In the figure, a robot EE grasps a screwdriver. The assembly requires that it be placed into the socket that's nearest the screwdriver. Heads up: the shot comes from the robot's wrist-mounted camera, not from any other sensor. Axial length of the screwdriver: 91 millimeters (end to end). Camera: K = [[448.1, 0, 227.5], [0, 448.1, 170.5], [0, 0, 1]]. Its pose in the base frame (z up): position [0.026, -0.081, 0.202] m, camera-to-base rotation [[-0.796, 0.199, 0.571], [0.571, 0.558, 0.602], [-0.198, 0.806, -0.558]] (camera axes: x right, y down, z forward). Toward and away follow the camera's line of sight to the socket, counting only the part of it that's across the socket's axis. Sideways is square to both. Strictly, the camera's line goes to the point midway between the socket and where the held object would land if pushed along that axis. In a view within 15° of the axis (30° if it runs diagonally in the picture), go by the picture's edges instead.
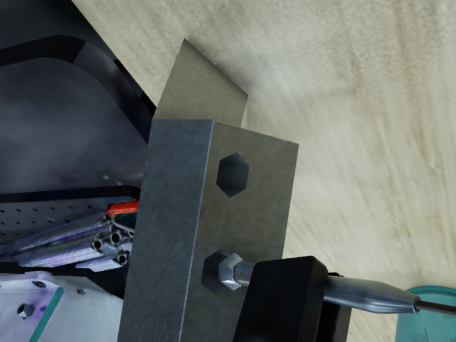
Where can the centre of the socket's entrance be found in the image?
(218, 271)

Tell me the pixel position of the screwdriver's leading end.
(227, 270)

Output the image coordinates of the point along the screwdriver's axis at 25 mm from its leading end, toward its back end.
(280, 279)

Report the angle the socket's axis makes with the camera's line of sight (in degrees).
45

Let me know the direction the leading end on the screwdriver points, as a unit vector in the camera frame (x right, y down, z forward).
[-0.62, 0.06, 0.78]

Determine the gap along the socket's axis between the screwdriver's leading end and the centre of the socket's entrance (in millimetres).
6.7

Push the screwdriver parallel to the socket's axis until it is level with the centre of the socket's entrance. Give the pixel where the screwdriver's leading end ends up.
(214, 265)

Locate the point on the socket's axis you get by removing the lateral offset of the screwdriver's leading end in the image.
(231, 275)

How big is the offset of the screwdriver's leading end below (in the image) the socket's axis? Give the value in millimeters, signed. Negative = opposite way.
-1.2

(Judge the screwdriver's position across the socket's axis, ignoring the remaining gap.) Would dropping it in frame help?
Yes

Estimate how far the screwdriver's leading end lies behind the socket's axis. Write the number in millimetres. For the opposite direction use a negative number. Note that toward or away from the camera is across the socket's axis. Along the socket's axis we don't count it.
-2.6

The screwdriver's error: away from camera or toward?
Toward the camera.

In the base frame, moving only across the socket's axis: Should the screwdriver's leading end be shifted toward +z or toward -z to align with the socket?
+z

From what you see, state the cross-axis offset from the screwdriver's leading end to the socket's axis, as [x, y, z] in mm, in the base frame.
[0.2, 2.8, 0.6]

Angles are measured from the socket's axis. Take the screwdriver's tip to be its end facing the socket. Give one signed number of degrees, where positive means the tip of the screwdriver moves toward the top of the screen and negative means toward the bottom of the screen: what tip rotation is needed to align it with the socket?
6

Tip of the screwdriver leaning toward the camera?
No

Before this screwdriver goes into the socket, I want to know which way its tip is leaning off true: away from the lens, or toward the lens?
Away from the lens

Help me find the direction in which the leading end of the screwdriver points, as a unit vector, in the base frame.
[0.95, 0.16, -0.26]
